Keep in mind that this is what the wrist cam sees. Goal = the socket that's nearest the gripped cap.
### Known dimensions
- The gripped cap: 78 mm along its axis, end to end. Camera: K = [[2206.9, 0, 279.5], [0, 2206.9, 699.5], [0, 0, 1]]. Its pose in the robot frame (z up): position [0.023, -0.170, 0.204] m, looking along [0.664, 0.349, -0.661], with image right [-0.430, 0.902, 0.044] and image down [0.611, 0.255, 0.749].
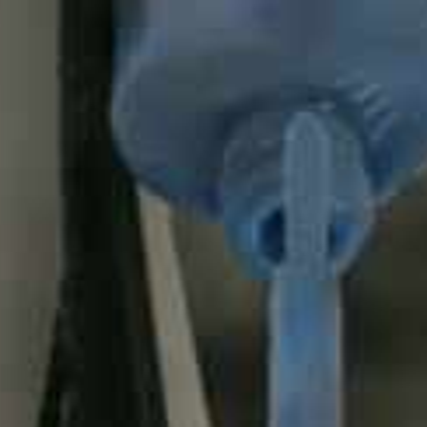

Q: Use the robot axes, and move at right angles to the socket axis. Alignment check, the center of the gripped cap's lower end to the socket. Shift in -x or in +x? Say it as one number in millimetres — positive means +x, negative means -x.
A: 16
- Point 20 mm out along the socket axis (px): [310, 397]
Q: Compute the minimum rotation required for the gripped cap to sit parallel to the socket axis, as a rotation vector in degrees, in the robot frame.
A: [6, -19, 0]
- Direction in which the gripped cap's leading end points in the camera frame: [0.01, -0.93, 0.38]
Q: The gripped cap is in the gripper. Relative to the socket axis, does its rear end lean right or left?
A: Left
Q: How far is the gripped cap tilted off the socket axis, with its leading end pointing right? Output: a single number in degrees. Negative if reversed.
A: 4
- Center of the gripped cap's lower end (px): [307, 116]
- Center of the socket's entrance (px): [297, 238]
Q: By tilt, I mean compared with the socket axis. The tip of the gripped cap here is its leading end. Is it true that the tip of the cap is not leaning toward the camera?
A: No
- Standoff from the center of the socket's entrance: 9 mm
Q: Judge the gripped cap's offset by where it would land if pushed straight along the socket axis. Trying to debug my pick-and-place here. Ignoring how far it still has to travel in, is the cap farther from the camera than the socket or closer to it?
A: Closer
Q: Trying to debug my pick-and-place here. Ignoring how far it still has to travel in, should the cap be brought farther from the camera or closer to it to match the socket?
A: Farther
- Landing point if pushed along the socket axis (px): [300, 48]
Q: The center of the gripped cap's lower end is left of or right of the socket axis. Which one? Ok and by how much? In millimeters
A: Right, 2 mm
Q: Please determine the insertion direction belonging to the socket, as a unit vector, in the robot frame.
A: [0.00, 0.00, -1.00]
